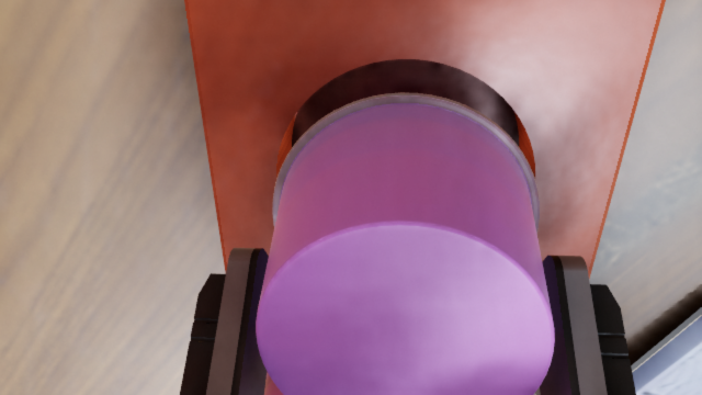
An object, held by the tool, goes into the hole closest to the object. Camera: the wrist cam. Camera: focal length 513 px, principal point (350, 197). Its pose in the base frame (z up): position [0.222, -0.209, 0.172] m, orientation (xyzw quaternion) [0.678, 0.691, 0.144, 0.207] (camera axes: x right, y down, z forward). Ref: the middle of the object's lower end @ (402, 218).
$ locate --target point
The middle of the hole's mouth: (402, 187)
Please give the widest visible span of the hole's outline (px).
259 px
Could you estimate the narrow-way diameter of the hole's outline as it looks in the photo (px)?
229 px
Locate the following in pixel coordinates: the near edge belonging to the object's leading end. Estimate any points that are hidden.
(403, 90)
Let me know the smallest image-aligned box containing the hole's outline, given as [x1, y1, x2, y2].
[277, 59, 534, 289]
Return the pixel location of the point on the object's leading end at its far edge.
(401, 319)
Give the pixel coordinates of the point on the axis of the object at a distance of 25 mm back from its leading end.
(401, 269)
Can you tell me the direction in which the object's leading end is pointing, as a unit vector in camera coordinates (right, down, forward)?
[0.10, -0.47, 0.88]
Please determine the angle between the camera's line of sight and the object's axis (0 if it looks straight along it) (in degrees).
30.1°
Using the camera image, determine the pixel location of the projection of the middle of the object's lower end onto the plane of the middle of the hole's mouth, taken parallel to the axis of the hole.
(402, 200)
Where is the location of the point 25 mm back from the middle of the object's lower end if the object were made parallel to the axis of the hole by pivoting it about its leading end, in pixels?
(402, 270)
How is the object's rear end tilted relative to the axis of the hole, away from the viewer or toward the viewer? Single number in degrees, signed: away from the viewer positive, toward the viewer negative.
-0.9
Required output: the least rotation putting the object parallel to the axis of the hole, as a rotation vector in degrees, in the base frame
[0, 1, 0]
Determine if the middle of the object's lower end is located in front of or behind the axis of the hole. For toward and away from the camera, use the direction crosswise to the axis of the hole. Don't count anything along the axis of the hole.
Behind
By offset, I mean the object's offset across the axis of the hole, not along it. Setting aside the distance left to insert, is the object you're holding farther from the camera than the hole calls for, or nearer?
Farther
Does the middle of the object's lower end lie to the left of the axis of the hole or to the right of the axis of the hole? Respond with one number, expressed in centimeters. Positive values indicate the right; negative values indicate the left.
0.01
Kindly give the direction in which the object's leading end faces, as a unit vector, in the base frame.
[0.01, 0.00, -1.00]
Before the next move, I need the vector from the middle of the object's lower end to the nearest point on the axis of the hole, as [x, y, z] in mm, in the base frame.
[-4.3, -0.2, 0.0]
